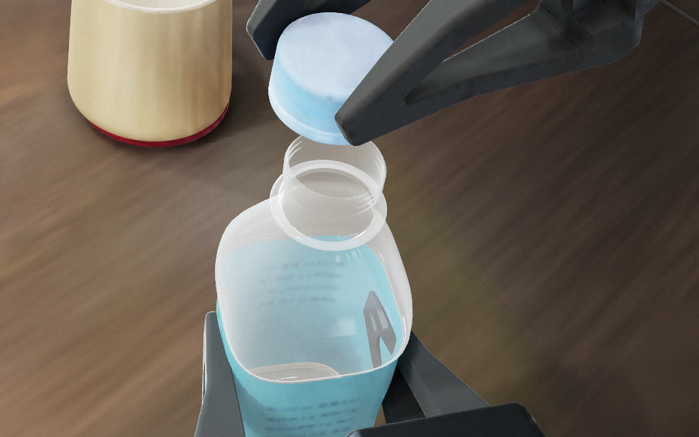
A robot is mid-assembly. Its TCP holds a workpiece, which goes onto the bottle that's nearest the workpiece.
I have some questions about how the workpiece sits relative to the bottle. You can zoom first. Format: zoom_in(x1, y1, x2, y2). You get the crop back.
zoom_in(220, 0, 460, 240)
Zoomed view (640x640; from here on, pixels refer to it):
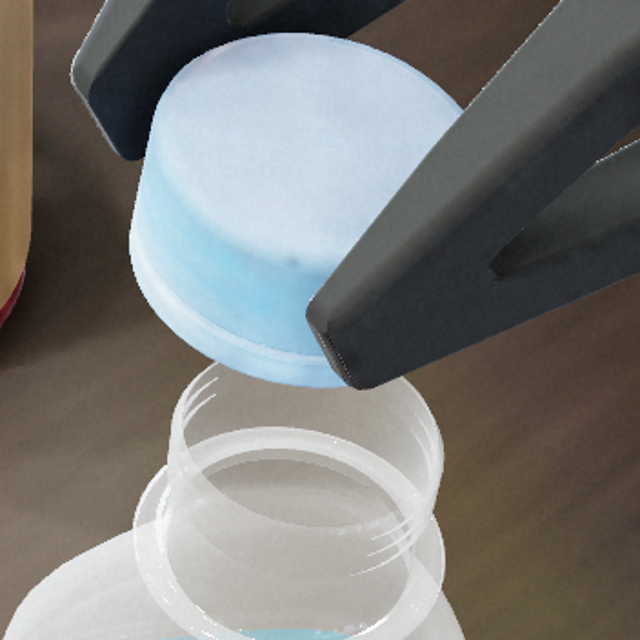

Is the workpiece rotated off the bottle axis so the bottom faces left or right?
left

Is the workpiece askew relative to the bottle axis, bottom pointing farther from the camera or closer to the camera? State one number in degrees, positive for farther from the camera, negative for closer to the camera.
2

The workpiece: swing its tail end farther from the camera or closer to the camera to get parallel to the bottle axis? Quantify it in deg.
2° farther

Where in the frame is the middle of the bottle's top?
[311, 433]

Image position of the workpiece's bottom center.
[293, 266]

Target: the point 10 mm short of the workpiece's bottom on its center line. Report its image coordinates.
[314, 187]

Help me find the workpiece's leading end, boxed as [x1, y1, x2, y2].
[128, 150, 455, 391]

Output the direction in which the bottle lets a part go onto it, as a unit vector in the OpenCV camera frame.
[-0.15, 0.65, 0.75]

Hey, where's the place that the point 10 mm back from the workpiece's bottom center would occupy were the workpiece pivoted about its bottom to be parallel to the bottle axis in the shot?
[308, 183]

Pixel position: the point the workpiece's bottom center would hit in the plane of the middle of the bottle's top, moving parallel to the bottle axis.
[266, 419]

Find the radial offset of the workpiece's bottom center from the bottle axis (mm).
4.7
